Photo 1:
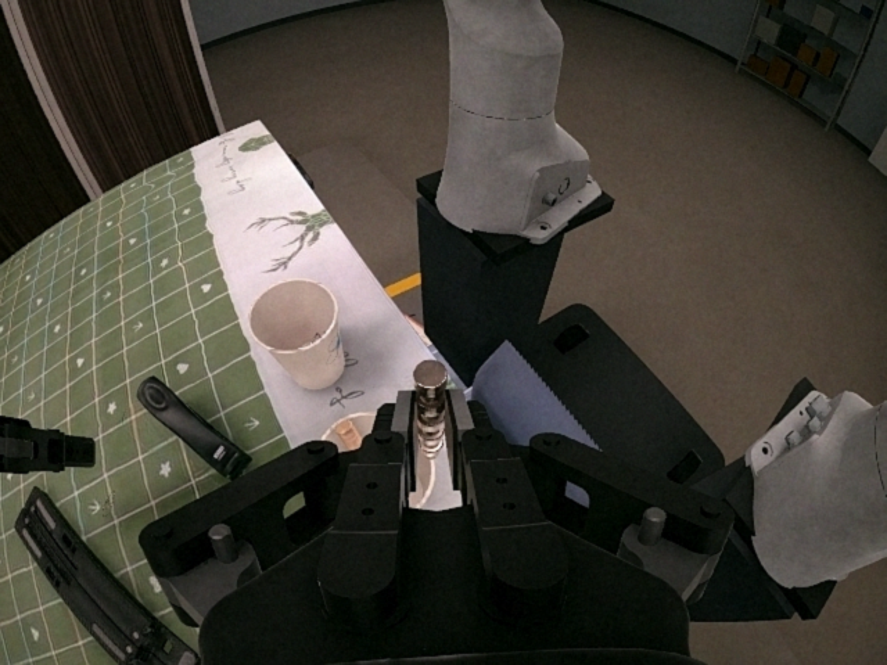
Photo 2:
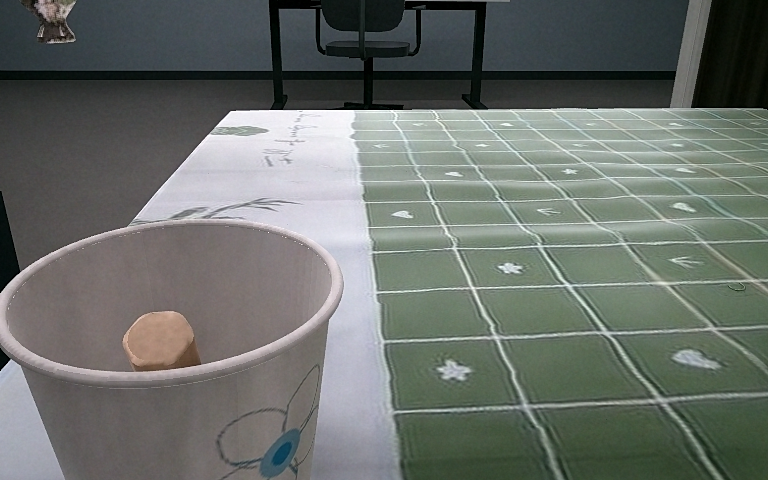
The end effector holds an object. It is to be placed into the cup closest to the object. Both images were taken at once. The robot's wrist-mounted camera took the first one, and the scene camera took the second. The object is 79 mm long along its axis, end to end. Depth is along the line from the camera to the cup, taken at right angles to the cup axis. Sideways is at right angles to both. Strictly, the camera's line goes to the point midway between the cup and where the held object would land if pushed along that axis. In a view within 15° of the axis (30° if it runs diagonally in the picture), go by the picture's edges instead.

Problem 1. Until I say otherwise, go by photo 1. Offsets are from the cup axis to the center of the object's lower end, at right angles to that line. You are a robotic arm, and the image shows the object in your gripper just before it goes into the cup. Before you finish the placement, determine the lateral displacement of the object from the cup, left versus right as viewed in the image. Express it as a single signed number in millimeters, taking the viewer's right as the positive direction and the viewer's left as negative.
+33.6 mm

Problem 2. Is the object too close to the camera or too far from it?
Too close

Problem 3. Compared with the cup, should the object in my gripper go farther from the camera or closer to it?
It should go farther from the camera.

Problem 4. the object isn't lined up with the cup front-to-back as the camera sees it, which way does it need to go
back, away from the camera
